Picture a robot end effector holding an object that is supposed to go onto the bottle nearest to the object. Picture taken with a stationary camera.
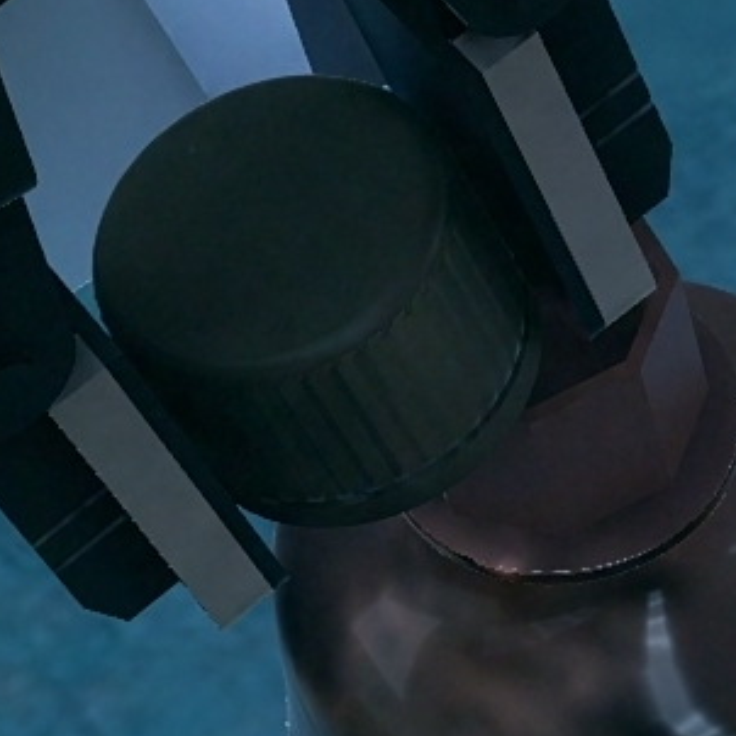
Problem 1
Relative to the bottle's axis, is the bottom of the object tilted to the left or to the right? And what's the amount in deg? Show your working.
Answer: Bottom at [359, 366]
10 mm back along its center line: [313, 293]
If it were straight, that would be at [330, 291]
The difference has a component of 17.6 px to the left
At about 13.12 px/mm, that's 17.6 / 13.12 = 1.3 mm
Its top leans asin(1.3 / 10) = 7° that way, so its bottom points to the right
So: Right, 7°
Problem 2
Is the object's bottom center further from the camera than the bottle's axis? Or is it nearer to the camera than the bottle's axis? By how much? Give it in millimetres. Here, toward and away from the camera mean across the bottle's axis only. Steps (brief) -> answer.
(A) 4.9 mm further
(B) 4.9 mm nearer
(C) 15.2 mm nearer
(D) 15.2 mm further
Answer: Bottom at [359, 366], bottle at [522, 294]
Gap along the axis ≈ 4.4 mm
Pushed straight on, it lands at [371, 399]
Its miss has a component of 49.1 px nearer to the camera
Scale that way ≈ 9.99 px/mm
Offset = 49.1 / 9.99 = 4.9 mm
So: B
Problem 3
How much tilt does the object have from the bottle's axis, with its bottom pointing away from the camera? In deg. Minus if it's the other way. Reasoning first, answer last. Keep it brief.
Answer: If it were straight, the object would be seen about 38° from end-on
It's seen about 41° from end-on
Its top leans 41 - 38 = 3° further from the camera, so its bottom points nearer to the camera
So: -3
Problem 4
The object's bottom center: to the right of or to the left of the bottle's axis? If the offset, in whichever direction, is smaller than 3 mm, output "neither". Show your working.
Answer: Bottom at [359, 366], bottle at [522, 294]
Gap along the axis ≈ 4.4 mm
Pushed straight on, it lands at [371, 399]
Its miss has a component of 177.2 px to the left
Scale that way ≈ 12.61 px/mm
Offset = 177.2 / 12.61 = 14.1 mm
So: Left
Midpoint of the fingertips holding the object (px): [350, 347]
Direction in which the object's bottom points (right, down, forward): [0.30, 0.55, 0.78]
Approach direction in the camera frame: [0.16, 0.57, 0.81]
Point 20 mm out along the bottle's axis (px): [473, 140]
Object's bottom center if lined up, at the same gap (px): [512, 261]
